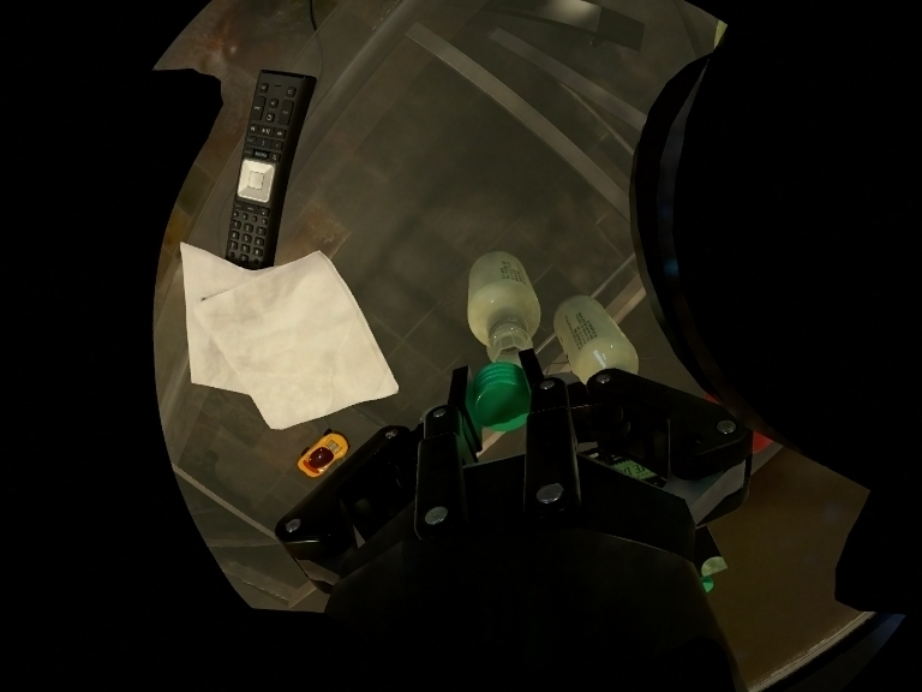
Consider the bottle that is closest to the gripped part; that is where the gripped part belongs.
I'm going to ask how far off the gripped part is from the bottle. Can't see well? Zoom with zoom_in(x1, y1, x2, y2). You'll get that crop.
zoom_in(440, 290, 570, 420)
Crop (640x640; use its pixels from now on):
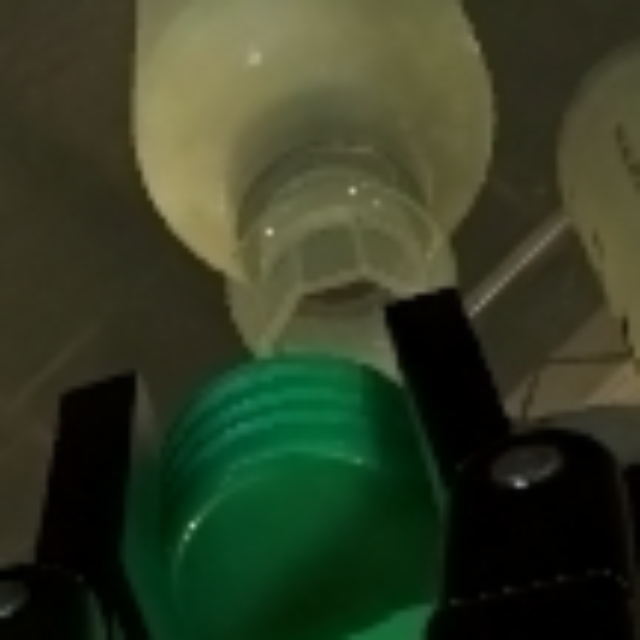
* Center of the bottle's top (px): (354, 353)
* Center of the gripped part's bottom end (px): (300, 473)
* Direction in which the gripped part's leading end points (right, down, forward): [0.03, -0.43, 0.90]
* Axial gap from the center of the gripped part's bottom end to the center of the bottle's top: 29.9 mm
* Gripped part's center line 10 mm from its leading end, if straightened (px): (306, 532)
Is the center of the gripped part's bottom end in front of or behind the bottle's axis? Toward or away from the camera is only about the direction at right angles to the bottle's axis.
In front
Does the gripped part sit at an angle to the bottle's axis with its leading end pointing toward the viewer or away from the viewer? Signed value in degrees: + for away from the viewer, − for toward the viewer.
-1
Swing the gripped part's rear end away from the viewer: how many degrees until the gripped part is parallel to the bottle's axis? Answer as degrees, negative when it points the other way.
-1
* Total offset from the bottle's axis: 8.0 mm
